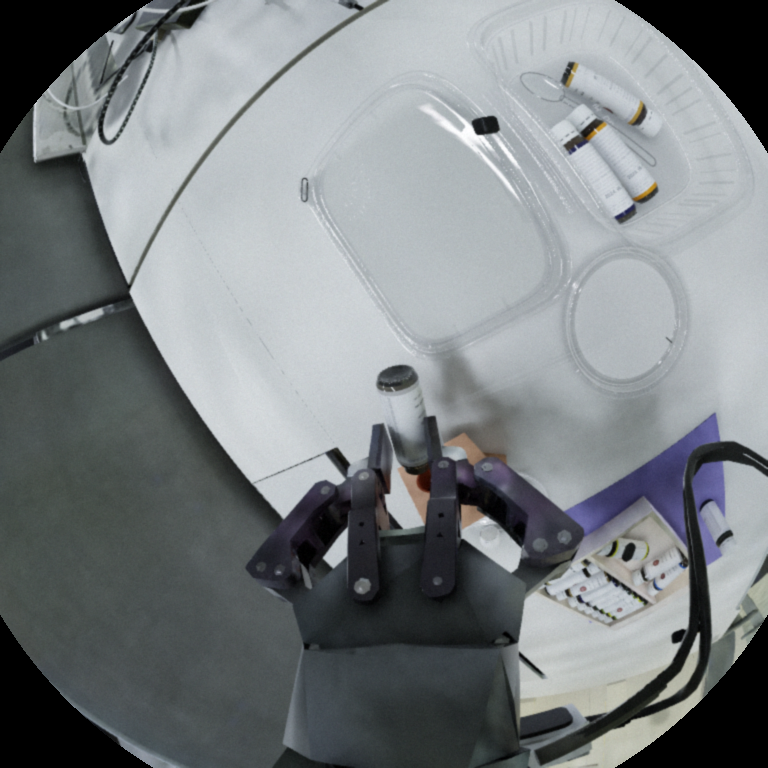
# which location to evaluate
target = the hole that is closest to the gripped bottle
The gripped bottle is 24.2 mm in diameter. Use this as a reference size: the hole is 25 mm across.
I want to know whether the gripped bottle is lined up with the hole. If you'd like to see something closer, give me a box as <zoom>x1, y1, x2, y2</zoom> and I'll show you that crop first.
<zoom>290, 340, 520, 570</zoom>
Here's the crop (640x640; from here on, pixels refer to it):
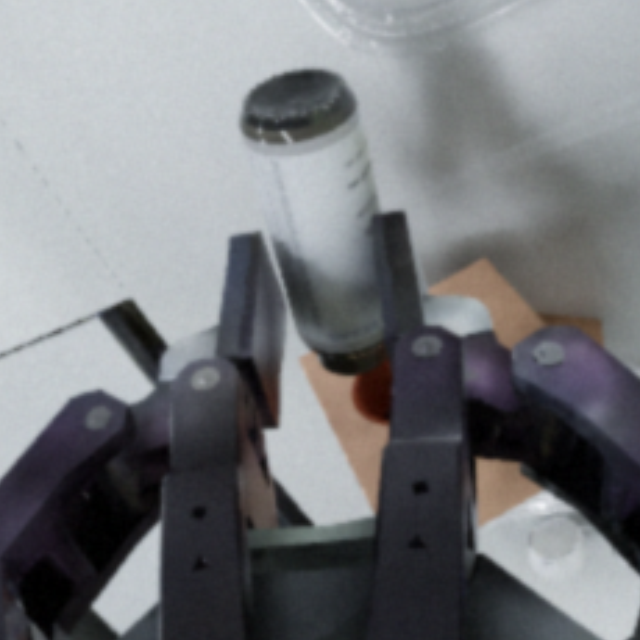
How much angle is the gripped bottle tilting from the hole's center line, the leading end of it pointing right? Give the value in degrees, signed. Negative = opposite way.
-9
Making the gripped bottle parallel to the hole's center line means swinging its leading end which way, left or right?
right
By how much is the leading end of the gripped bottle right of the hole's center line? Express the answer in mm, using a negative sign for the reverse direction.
-7
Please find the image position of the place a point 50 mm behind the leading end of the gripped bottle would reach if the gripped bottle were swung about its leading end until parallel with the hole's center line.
[276, 189]
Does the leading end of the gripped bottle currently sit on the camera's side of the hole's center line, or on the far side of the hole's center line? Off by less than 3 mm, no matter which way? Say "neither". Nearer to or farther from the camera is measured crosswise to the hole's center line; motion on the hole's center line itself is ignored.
camera's side
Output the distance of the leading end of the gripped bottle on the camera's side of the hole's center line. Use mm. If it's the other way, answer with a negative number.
6
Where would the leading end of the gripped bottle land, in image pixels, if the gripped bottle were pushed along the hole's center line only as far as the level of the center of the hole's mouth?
[385, 409]
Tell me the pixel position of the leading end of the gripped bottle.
[354, 347]
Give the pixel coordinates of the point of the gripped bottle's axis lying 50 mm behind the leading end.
[314, 177]
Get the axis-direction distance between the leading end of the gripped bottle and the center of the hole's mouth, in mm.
25 mm
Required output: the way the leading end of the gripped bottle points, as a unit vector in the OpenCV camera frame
[0.23, 0.85, 0.48]
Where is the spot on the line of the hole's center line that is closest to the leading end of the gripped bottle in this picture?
[373, 319]
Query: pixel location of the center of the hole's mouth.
[402, 382]
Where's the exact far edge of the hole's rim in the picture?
[387, 352]
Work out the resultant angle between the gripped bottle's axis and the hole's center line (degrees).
9°
